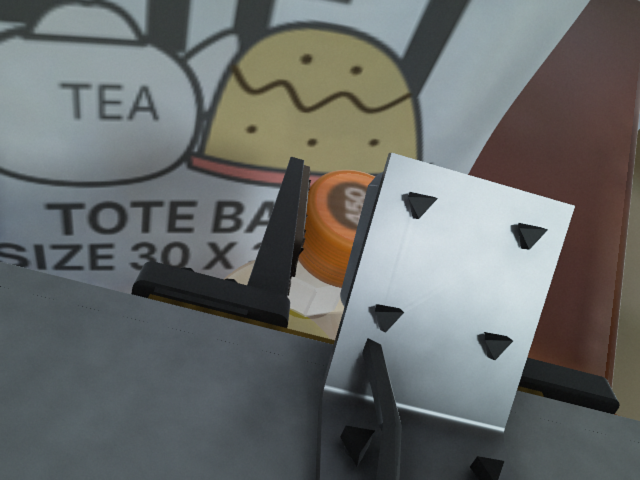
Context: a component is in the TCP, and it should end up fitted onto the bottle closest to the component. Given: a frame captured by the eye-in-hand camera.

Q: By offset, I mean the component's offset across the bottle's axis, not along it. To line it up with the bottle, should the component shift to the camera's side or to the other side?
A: the camera's side

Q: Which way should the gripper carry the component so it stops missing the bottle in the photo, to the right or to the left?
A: It should carry it to the left.
